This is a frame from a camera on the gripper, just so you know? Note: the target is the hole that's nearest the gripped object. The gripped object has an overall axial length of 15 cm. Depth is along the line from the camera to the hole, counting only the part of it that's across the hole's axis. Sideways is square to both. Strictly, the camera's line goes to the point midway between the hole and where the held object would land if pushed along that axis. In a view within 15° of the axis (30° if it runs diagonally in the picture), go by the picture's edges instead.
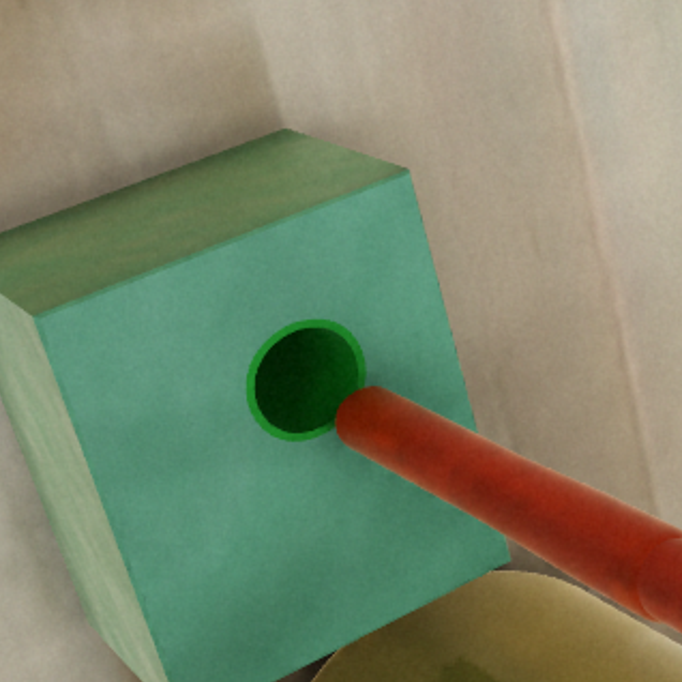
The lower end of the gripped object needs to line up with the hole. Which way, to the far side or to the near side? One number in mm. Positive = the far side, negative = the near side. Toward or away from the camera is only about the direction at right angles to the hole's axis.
-10
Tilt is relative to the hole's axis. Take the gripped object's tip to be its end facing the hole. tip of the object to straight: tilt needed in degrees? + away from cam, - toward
-6°
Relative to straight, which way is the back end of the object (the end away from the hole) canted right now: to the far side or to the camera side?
Camera side
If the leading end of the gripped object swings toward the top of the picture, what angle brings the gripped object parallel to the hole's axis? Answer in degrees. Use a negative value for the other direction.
1
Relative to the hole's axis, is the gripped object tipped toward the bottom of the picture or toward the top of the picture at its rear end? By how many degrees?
1 degree up
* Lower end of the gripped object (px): (368, 418)
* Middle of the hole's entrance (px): (307, 380)
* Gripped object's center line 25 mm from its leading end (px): (440, 456)
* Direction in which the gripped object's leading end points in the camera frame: [-0.48, -0.21, 0.85]
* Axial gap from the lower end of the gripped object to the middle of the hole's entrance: 3 mm
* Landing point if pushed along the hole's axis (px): (357, 412)
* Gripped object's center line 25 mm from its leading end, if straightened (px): (454, 468)
